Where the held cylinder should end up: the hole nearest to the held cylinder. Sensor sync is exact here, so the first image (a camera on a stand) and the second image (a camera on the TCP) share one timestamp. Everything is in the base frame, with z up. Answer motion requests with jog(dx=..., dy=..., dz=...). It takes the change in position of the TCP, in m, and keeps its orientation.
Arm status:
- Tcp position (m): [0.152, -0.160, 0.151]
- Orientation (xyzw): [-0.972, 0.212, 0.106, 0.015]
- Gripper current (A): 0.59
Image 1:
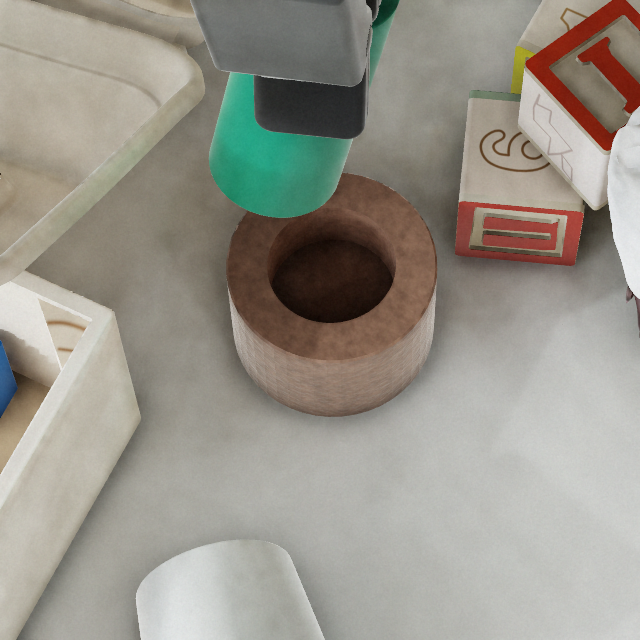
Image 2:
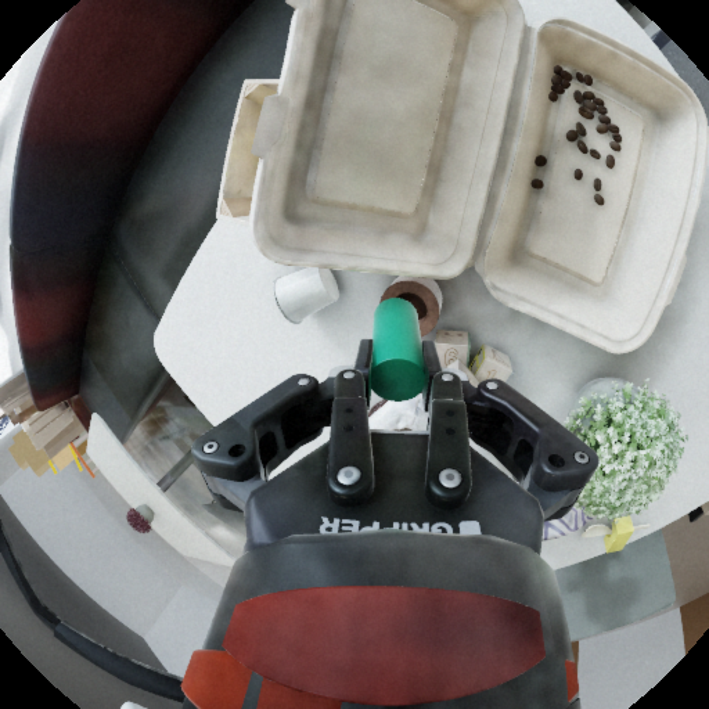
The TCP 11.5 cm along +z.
jog(dx=0.000, dy=0.000, dz=0.115)
